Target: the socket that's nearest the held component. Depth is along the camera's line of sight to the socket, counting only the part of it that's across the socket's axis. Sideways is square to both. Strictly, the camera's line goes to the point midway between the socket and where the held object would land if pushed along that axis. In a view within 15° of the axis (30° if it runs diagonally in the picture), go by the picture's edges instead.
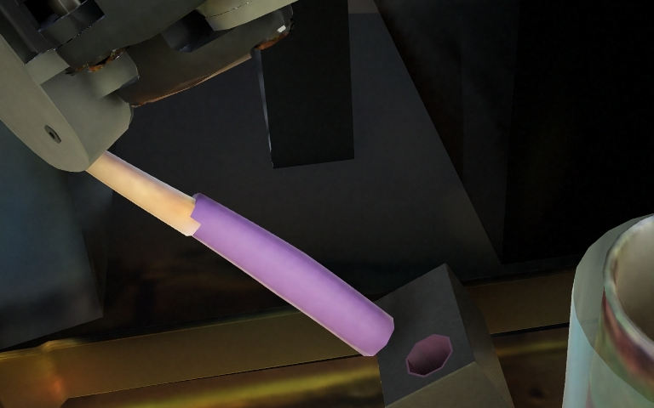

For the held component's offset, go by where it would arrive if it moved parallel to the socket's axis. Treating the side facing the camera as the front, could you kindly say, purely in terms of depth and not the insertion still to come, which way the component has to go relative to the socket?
Toward the front

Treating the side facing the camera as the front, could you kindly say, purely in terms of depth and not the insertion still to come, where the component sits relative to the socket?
Behind it

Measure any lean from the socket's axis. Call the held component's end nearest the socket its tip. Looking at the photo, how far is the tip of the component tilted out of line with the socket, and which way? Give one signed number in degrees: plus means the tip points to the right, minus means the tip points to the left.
13°

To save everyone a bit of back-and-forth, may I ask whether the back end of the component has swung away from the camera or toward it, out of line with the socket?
Away
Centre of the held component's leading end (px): (378, 337)
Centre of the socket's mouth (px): (428, 355)
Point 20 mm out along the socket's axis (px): (391, 308)
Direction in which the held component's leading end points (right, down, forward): [0.74, 0.58, 0.32]
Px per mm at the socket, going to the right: 3.7
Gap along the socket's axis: 12.1 mm
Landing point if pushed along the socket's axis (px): (401, 364)
